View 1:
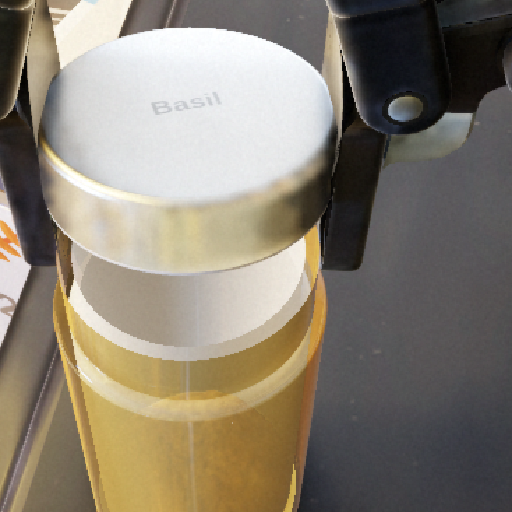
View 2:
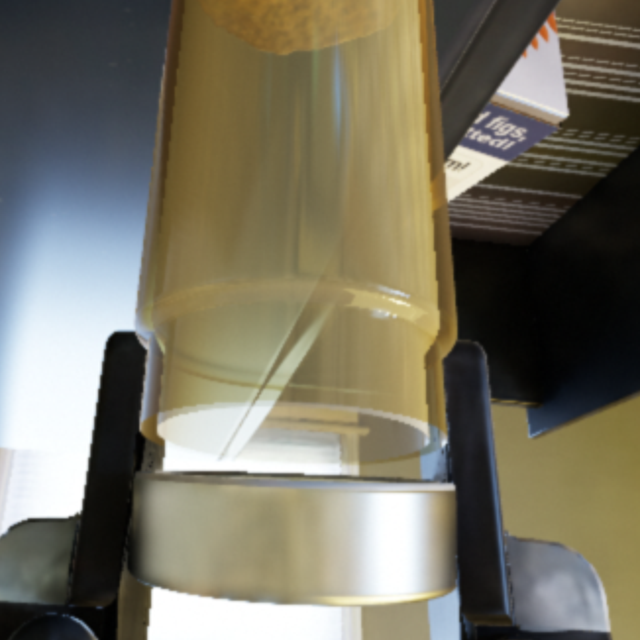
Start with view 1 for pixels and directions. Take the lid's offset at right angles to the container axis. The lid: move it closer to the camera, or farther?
Closer

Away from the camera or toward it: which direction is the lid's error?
Away from the camera.

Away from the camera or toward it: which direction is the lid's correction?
Toward the camera.

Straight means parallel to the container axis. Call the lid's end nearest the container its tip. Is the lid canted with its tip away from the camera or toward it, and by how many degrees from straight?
Tip toward the camera, 10°

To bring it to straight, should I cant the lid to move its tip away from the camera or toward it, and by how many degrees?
Tip away from the camera, 10°

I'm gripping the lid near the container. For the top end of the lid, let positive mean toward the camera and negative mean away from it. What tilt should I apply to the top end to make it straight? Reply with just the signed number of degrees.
10
